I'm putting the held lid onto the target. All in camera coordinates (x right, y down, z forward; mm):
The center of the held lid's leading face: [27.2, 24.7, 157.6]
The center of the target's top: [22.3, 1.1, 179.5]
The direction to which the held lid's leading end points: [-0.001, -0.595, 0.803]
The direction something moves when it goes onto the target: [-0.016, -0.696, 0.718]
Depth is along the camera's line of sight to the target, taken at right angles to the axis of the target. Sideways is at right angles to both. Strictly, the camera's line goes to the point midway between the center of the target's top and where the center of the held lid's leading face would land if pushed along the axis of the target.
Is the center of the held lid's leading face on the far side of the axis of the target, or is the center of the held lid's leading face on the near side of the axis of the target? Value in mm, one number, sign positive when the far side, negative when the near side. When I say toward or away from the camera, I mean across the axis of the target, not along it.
+3
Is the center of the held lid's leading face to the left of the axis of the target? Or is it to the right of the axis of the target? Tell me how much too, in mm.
Right, 4 mm
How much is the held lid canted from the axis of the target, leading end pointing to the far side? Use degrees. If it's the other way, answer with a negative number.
+8
